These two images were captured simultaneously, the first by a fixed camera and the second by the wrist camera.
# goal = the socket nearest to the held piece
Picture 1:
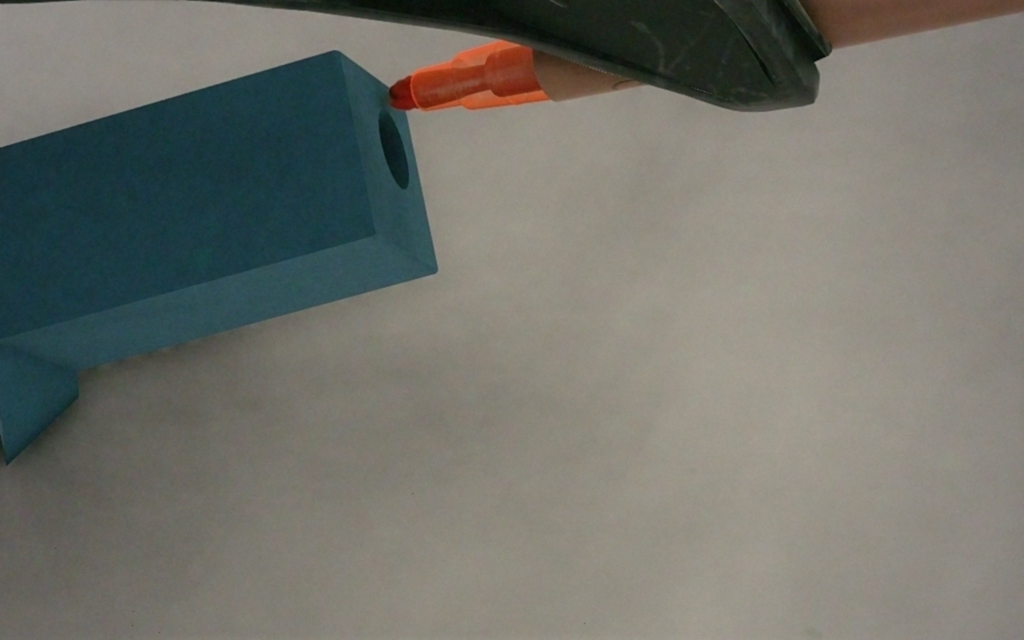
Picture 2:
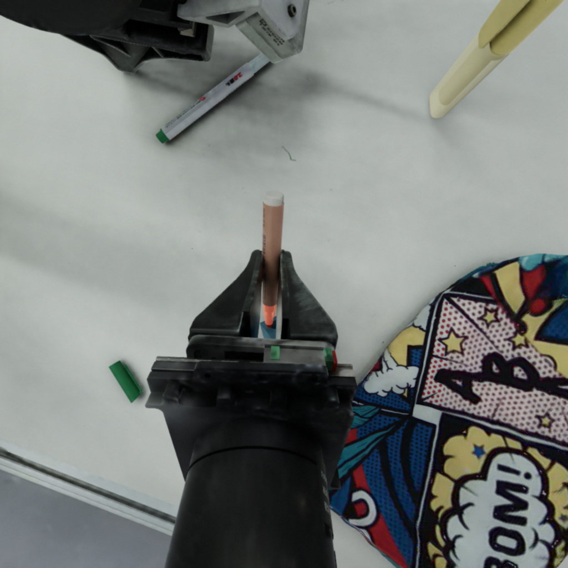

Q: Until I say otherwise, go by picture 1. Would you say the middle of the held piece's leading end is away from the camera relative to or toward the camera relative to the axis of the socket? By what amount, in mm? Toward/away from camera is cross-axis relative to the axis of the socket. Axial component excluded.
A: 1.5 mm away
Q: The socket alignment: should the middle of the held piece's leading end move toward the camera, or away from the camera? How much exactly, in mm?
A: 1.5 mm toward
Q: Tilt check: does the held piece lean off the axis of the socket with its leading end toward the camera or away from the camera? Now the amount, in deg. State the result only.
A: 15.1 degrees away
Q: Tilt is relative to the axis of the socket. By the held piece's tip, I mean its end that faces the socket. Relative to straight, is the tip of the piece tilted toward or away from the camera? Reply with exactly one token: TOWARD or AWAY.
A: AWAY
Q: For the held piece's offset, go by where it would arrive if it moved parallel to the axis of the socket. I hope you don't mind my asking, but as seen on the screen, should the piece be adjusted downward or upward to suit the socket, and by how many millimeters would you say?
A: Downward, 7.2 mm
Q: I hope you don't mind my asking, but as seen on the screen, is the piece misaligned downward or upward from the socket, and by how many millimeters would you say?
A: Upward, 7.2 mm
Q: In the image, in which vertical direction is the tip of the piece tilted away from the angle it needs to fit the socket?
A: Up
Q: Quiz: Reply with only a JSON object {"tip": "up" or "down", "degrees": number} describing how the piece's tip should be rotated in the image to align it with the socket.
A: {"tip": "down", "degrees": 3.8}
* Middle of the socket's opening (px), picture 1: x=393, y=149
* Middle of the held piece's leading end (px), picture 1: x=386, y=99
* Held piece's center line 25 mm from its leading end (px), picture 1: x=540, y=67
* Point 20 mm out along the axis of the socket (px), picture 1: x=526, y=112
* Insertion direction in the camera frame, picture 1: [-0.94, 0.25, 0.23]
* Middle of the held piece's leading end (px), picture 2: x=268, y=327
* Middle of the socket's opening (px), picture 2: x=277, y=324
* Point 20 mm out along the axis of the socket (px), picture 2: x=272, y=303
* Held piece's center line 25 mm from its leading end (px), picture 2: x=269, y=303
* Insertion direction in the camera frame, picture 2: [0.17, 0.87, 0.47]
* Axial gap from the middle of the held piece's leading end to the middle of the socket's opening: 0.6 mm
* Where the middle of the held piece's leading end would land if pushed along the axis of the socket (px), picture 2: x=269, y=328
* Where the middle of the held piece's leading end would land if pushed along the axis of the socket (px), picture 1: x=382, y=100
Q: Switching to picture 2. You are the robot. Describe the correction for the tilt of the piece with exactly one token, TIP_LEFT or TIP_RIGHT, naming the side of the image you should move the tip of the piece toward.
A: TIP_RIGHT
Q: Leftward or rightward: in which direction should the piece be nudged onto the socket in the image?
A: Rightward
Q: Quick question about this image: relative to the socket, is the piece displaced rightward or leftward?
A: It's displaced leftward.
